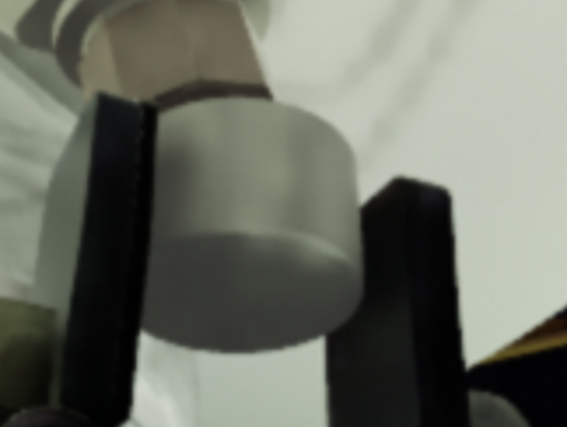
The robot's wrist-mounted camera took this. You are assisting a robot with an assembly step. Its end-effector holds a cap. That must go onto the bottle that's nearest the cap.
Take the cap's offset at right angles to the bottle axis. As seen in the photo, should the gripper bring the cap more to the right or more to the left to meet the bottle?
It should bring it more to the left.
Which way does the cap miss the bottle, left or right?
right
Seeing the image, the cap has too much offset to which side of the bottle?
The right
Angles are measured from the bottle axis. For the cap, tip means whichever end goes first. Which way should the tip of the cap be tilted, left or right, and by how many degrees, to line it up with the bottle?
Left, 14 degrees
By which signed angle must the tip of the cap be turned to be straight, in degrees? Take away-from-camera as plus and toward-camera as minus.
-8°
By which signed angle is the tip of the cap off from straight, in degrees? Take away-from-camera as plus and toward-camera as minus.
+8°
